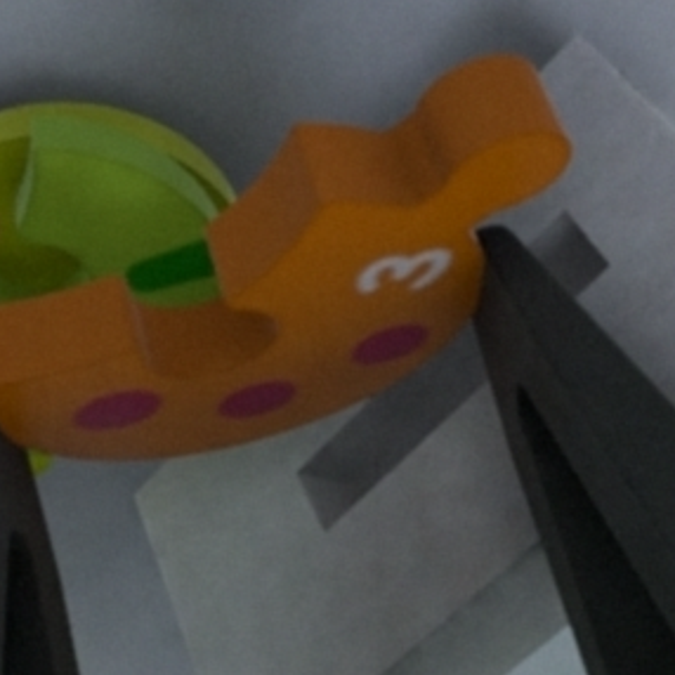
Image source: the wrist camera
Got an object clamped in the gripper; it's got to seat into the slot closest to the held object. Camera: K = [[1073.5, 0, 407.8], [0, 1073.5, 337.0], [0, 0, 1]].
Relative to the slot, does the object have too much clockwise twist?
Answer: Yes.
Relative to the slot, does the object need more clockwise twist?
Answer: No.
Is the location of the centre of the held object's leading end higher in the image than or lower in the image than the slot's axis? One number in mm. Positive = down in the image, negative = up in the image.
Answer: 0.5
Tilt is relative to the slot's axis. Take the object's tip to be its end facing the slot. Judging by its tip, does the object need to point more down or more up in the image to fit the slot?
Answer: down
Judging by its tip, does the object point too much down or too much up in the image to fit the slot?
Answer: up
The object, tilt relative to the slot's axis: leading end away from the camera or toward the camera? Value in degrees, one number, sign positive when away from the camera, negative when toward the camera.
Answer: 6
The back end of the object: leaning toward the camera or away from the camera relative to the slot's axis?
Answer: toward
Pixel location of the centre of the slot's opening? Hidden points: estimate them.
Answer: (440, 377)
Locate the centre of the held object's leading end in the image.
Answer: (377, 356)
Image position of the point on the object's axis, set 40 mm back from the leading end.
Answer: (115, 282)
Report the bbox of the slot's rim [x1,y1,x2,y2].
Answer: [296, 209, 610, 533]
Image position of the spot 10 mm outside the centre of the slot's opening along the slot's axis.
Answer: (391, 358)
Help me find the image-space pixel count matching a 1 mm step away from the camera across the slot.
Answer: 6.3
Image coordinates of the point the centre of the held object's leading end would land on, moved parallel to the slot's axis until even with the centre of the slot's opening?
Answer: (438, 380)
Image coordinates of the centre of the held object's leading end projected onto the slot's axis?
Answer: (379, 353)
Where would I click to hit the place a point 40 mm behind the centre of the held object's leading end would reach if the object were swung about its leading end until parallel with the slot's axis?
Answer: (95, 246)
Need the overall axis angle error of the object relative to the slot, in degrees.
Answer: 7°
